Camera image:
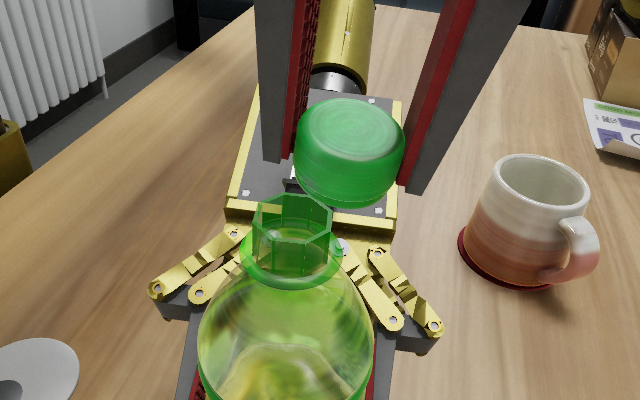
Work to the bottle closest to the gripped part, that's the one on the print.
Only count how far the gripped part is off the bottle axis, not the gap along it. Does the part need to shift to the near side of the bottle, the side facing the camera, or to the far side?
near

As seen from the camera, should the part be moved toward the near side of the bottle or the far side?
near

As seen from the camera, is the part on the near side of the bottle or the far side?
far

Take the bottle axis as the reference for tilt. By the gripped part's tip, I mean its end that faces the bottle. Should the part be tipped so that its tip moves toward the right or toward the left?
Its tip should move toward the right.

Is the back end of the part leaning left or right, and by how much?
Right, 4°

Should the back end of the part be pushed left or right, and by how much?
Left, 4°

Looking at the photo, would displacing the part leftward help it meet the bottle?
Yes

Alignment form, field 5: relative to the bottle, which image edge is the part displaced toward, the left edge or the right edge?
Right edge

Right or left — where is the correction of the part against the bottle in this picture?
Left

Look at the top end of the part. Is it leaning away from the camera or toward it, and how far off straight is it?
Toward the camera, 9 degrees

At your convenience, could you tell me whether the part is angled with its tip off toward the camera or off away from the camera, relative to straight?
Away

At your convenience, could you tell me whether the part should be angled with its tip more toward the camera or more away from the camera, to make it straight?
Toward
